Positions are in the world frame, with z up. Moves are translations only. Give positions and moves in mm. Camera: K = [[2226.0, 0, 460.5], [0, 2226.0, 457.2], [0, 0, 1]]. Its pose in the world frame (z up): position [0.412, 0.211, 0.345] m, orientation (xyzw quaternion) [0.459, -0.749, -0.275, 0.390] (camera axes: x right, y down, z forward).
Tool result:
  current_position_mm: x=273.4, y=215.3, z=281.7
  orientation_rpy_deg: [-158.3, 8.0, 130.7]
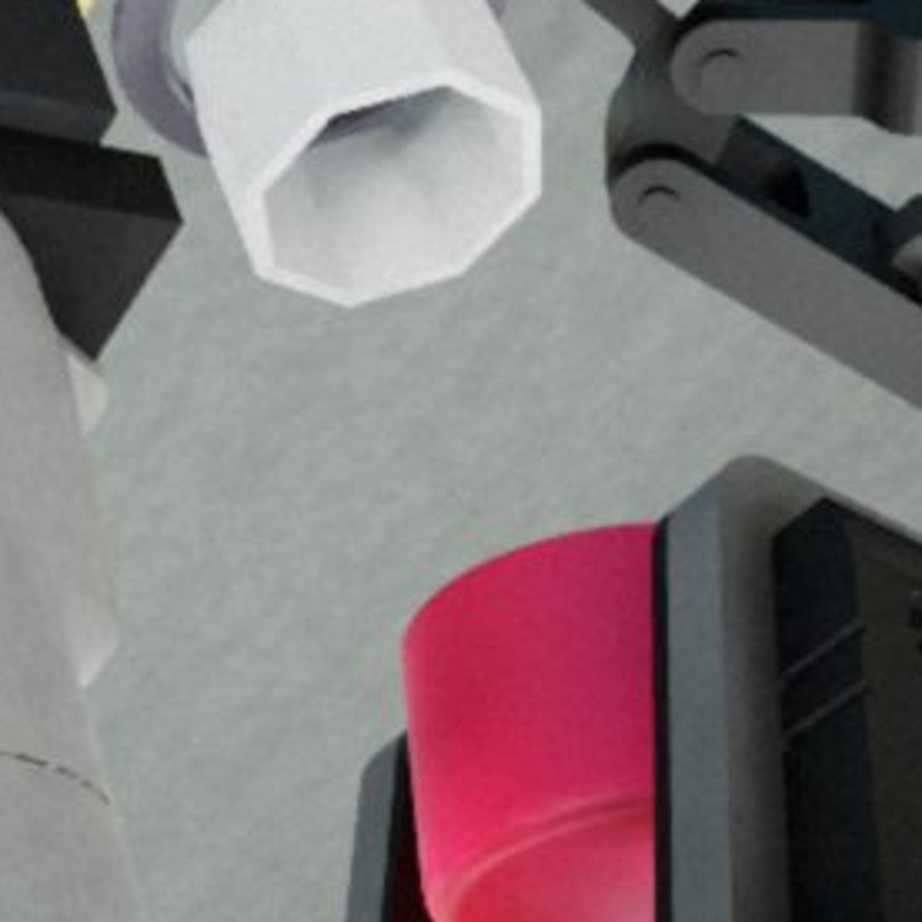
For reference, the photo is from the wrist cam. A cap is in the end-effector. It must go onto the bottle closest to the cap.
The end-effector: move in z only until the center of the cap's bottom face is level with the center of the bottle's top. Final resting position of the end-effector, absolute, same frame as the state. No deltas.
x=273.4, y=215.3, z=245.6

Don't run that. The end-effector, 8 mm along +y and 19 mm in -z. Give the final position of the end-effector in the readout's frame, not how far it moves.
x=273.4, y=223.3, z=262.7

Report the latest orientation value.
[-158.3, 8.0, 130.7]
